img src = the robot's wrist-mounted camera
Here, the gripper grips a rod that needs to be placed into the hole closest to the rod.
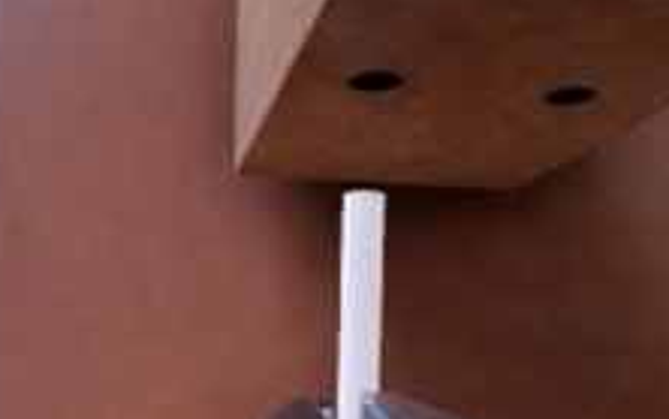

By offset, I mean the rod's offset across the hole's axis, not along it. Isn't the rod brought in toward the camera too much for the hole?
No
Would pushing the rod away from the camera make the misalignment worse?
Yes
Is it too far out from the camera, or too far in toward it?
Too far out from the camera, 4.7 mm.
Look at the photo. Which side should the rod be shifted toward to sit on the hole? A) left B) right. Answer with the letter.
B
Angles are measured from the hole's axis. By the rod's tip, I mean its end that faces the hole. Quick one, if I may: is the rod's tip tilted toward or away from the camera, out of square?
Toward
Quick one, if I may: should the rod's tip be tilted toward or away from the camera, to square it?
Away
